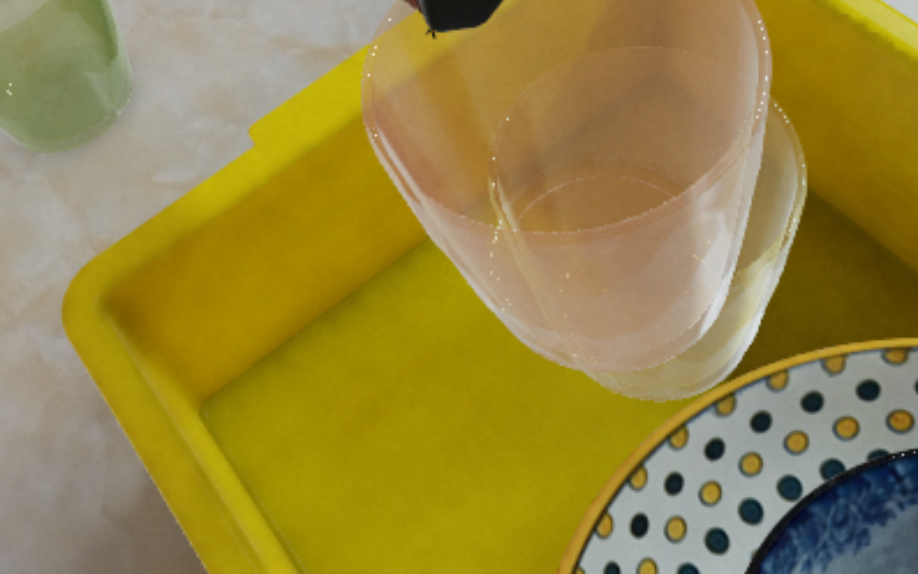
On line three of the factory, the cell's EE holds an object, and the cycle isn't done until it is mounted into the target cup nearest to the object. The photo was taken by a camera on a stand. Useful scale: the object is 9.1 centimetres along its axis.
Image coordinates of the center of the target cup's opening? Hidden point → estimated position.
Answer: (640, 164)
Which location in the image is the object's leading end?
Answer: (604, 262)
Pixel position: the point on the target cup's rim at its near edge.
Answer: (654, 295)
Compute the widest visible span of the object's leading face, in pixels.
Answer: 244 px
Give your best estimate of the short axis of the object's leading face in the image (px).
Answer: 213 px
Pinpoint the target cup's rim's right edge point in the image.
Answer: (797, 156)
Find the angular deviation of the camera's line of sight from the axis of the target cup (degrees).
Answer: 32.6°
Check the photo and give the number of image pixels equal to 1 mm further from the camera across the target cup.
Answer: 3.1
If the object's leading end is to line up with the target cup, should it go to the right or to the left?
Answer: right
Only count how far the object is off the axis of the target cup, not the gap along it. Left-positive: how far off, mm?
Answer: 11.6 mm
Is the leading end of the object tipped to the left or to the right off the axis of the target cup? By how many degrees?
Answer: right, 3.5°
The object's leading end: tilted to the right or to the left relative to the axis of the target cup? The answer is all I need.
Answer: right
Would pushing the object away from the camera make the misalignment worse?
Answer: No
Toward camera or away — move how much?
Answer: 31.5 mm away from the camera.
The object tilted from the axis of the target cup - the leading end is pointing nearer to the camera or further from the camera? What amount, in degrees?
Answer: further, 1.1°
